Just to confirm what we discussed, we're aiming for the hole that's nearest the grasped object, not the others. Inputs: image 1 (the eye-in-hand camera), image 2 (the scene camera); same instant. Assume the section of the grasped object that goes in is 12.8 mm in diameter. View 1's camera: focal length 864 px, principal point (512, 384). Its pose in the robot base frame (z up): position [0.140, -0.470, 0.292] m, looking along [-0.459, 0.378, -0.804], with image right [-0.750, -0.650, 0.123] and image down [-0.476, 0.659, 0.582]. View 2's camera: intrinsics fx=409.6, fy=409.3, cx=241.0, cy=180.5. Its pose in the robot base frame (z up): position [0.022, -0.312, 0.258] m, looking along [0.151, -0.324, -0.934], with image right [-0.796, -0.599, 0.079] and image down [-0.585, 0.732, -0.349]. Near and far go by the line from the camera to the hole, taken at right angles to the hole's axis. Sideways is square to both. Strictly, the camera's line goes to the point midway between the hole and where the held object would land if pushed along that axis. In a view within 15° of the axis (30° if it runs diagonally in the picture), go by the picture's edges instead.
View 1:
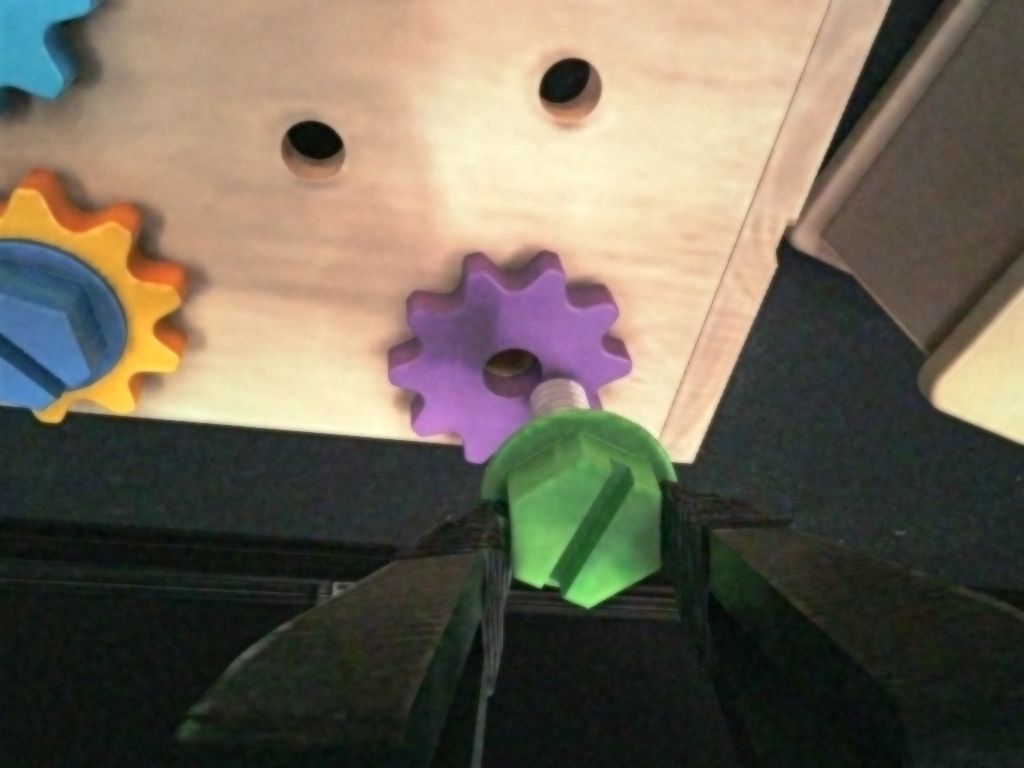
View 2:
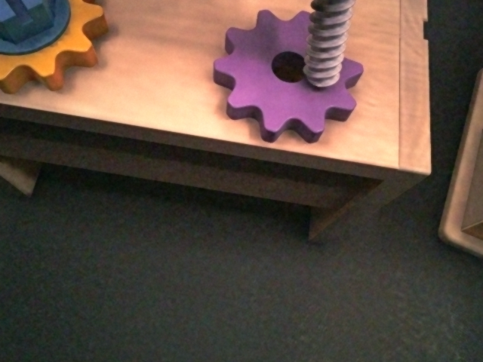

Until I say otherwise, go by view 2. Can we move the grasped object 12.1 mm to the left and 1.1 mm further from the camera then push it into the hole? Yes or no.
No. Tilt the grasped object's tail end 11° to the right and 12° nearer to the camera, pivoting on its leading end. Then make that move, and guide it straight in.
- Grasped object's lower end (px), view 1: (560, 398)
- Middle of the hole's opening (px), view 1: (512, 374)
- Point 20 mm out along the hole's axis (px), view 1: (524, 430)
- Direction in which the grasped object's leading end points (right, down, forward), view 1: [-0.03, -0.36, 0.93]
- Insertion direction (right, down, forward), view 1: [-0.12, -0.58, 0.80]
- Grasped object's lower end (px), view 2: (322, 76)
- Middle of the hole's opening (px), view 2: (289, 66)
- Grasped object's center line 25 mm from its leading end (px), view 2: (334, 11)
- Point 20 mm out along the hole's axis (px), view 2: (302, 27)
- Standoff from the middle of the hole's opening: 2.4 mm
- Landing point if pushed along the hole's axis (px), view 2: (321, 80)
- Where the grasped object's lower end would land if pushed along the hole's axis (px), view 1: (558, 392)
